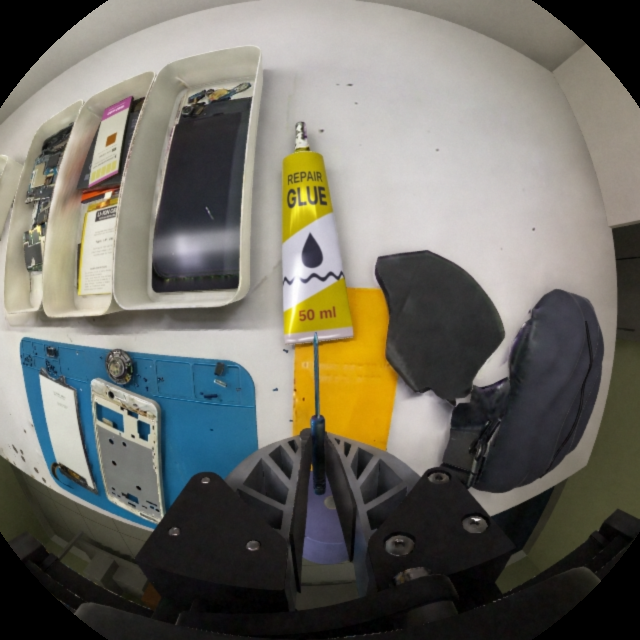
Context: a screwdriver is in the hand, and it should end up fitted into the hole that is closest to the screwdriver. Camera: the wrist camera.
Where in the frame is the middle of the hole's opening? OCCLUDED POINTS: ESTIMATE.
[332, 502]

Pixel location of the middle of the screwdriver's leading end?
[319, 491]

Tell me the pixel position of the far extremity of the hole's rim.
[333, 496]

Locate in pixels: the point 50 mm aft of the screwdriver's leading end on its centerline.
[317, 406]

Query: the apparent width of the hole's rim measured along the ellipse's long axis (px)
15 px

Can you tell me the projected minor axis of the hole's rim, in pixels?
12 px

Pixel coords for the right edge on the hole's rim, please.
[339, 503]

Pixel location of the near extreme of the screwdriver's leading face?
[318, 495]

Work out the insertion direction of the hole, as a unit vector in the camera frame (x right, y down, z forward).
[-0.05, 0.94, 0.35]

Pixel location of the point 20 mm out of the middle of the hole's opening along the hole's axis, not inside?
[336, 481]

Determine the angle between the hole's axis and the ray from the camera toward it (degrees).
30.7 degrees

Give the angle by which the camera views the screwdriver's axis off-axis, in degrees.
42.8 degrees

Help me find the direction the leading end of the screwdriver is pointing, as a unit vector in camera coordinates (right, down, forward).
[0.02, 0.98, 0.17]

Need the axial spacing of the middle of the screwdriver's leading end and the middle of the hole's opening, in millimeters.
8.5 mm

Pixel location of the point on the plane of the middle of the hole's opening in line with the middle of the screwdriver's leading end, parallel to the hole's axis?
[318, 499]

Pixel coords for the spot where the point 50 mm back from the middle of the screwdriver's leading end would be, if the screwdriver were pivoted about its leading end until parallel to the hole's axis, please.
[326, 420]

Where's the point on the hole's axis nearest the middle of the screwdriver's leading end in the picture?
[333, 494]

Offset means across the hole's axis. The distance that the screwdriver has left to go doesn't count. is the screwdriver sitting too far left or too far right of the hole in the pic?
too far left

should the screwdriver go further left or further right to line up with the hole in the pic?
further right

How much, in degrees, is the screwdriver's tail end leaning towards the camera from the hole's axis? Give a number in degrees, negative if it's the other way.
-9.7

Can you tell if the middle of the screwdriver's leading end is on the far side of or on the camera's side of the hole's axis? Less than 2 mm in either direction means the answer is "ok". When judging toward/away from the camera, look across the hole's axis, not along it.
ok

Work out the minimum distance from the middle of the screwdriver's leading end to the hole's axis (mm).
7.1 mm
